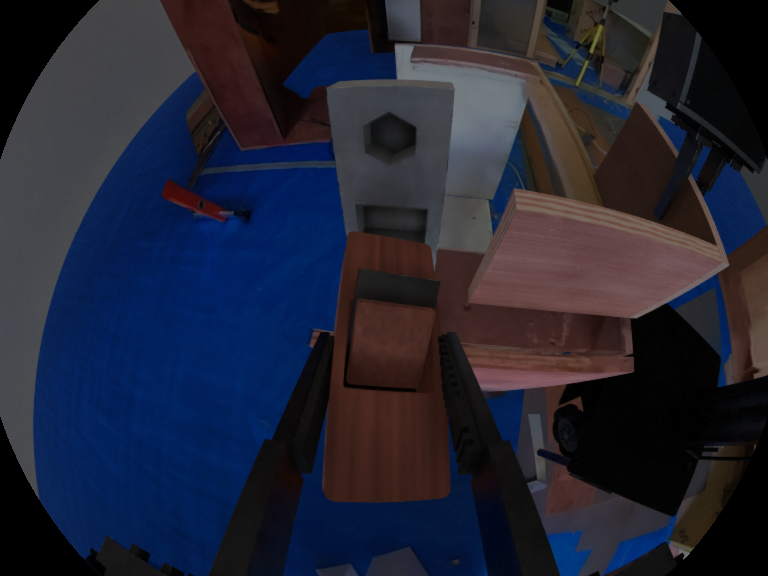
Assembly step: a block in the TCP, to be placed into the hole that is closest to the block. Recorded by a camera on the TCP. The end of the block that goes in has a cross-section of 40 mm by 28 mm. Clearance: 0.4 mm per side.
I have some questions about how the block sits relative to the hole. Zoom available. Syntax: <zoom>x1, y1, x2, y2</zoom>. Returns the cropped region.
<zoom>130, 140, 540, 550</zoom>
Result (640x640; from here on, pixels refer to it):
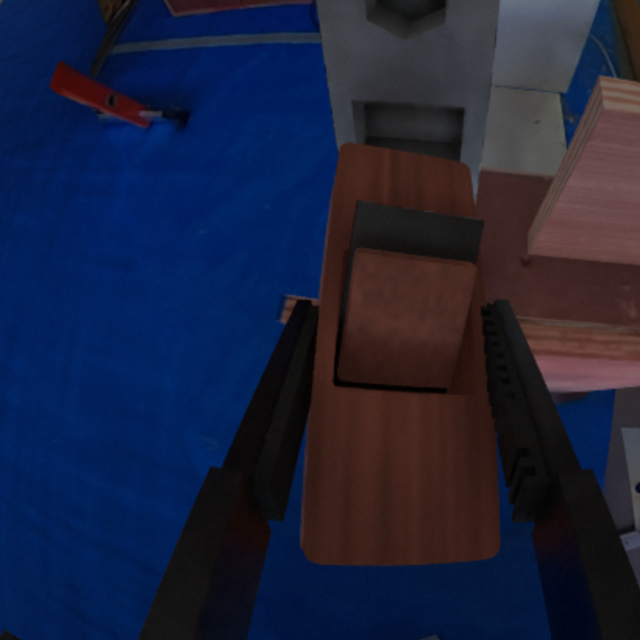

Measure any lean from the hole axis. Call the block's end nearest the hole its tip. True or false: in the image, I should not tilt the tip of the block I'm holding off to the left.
True

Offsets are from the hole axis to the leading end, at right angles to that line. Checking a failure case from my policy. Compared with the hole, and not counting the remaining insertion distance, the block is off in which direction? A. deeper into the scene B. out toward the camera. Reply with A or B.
B

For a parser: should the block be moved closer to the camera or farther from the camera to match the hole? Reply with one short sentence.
It should be moved farther from the camera.

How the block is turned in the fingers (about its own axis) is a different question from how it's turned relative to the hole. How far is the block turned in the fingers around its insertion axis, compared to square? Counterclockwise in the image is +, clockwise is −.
-14.1°

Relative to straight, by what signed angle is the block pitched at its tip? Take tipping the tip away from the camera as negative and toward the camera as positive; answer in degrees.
+3.0°

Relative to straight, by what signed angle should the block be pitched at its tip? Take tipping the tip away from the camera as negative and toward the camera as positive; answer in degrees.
-3.0°

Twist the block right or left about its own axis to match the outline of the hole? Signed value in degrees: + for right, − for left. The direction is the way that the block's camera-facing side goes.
-15.2

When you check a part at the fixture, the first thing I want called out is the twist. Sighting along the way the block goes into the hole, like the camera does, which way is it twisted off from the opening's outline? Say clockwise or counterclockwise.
clockwise

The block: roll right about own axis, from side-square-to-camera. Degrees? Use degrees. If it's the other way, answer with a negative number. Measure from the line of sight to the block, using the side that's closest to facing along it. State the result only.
12.6
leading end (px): (396, 181)
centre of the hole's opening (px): (407, 135)
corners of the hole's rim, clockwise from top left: (351, 100), (464, 108), (459, 168), (358, 159)
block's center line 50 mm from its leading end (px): (394, 327)
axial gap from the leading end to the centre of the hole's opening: 2.90 cm
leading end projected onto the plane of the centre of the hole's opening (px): (408, 128)
